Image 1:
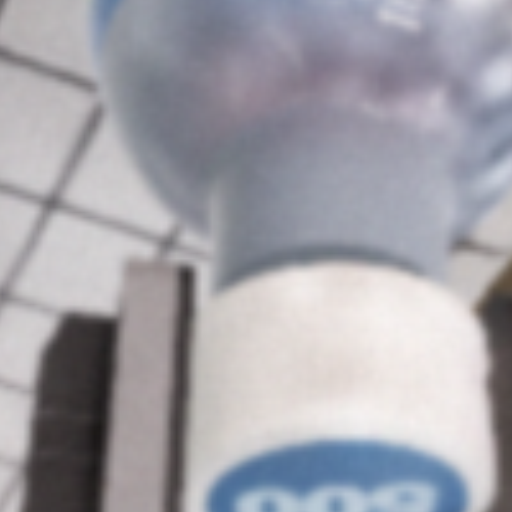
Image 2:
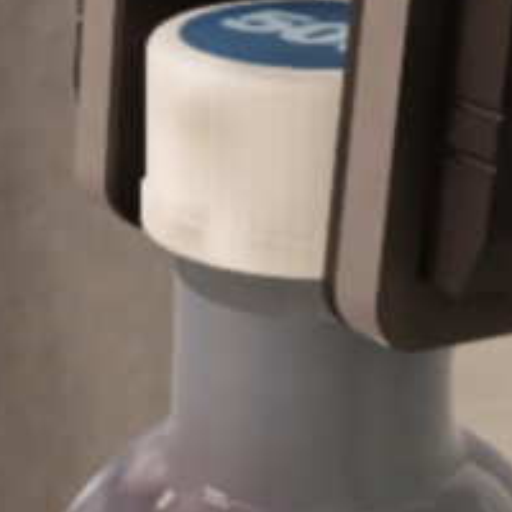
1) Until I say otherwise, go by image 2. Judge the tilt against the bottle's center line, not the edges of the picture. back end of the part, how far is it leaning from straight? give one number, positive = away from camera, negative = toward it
+5°
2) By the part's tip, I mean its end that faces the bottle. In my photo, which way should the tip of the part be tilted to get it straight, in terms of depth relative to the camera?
Away from the camera
